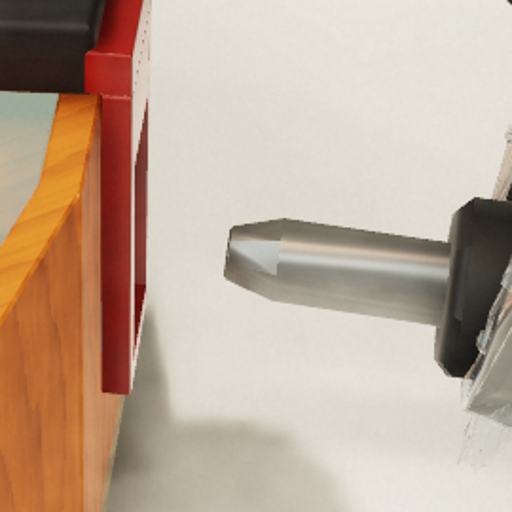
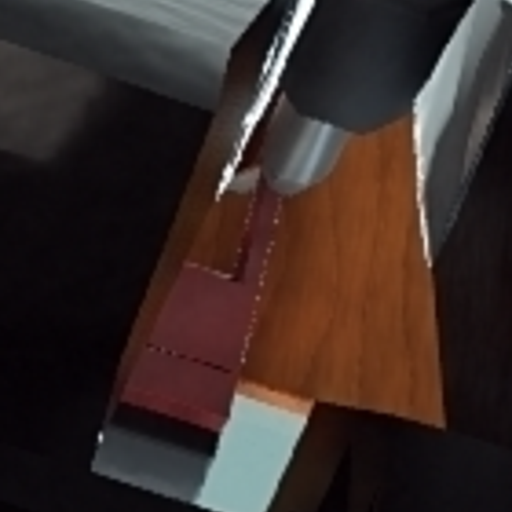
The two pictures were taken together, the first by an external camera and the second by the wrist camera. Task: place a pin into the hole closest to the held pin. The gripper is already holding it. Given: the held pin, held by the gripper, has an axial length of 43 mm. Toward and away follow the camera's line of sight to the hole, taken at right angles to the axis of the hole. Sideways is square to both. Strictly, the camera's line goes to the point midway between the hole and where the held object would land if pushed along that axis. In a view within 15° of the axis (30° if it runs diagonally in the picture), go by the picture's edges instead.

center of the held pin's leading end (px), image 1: [226, 252]
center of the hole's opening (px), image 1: [139, 227]
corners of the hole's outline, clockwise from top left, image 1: [146, 99], [143, 284], [132, 352], [135, 166]
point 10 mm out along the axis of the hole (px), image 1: [240, 236]
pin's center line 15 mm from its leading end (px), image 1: [382, 275]
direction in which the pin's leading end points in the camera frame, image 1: [-0.98, -0.14, 0.11]
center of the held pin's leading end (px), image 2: [285, 174]
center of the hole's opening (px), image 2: [221, 169]
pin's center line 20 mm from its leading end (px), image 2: [337, 72]
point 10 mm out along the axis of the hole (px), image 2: [239, 126]
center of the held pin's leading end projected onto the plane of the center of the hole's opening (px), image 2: [267, 212]
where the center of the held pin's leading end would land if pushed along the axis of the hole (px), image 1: [132, 244]

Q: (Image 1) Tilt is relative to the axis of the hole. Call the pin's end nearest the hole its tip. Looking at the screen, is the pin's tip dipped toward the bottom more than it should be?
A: No

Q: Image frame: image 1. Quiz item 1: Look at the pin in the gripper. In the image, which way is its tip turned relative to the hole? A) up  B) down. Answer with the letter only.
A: A

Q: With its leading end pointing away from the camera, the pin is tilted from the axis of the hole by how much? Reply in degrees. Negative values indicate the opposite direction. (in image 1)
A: -1

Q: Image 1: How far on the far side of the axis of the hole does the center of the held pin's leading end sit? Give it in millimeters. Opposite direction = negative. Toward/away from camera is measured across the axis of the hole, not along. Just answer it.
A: -7

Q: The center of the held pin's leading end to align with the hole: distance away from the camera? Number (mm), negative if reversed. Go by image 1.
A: 7
